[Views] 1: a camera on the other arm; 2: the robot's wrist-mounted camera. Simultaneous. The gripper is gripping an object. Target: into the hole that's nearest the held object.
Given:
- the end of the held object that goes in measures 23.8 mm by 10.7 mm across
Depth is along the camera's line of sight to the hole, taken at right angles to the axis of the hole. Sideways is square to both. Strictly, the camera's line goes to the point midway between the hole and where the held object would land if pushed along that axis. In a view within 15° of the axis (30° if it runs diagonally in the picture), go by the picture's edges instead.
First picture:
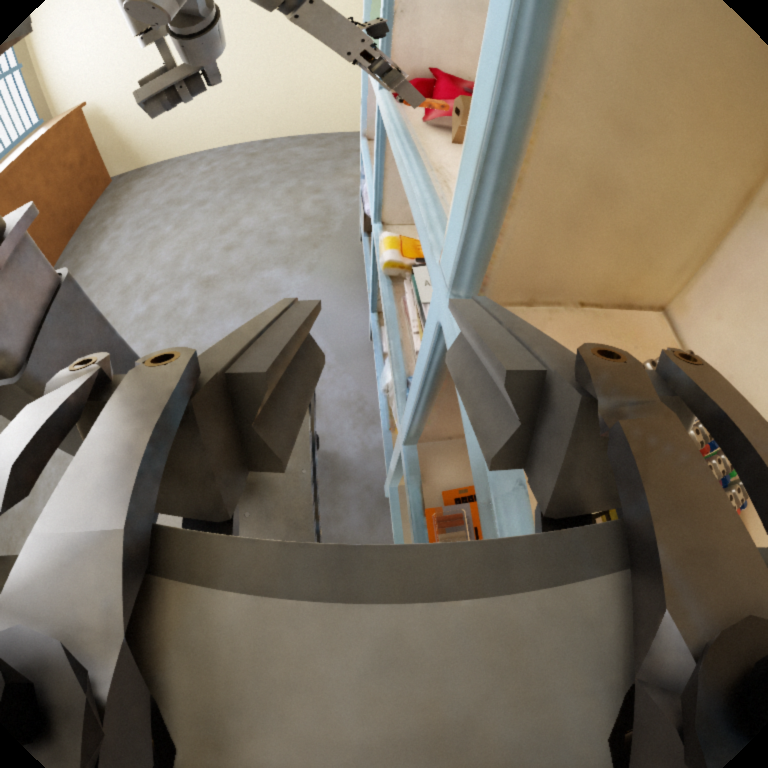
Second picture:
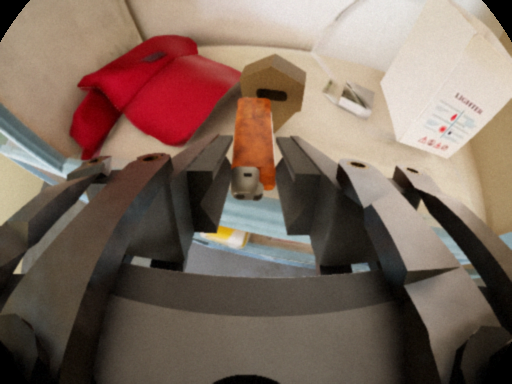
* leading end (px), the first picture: [445, 105]
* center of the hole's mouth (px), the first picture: [457, 111]
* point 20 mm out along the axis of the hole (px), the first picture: [444, 110]
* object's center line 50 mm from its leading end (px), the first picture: [415, 101]
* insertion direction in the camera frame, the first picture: [0.99, -0.07, 0.09]
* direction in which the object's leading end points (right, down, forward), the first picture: [0.93, -0.20, 0.30]
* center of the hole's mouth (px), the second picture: [271, 95]
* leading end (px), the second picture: [254, 102]
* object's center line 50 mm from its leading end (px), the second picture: [253, 154]
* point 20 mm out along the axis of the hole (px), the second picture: [266, 112]
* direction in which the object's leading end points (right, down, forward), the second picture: [0.00, -0.88, 0.48]
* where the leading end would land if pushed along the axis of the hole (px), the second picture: [258, 89]
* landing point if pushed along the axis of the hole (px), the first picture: [456, 106]
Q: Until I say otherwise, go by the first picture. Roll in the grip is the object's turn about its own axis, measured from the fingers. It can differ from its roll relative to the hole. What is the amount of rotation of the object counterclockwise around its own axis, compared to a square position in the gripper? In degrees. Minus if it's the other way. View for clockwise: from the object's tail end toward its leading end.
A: -1
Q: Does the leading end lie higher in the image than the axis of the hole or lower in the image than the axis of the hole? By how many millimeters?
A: higher, 7.2 mm
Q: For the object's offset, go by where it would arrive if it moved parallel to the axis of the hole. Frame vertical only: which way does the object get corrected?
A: Toward the bottom
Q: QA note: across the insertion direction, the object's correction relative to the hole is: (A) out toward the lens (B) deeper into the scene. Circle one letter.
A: A
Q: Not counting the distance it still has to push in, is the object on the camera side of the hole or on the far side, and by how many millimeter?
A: On the far side, 8.5 mm.
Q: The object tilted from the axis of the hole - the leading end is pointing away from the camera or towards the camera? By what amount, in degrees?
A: away, 14°
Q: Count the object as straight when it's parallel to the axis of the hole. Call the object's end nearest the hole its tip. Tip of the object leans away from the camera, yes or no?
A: Yes
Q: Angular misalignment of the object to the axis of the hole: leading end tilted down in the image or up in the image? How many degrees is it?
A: down, 4°
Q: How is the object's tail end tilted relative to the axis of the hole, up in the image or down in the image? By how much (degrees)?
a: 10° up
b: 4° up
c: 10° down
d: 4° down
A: b
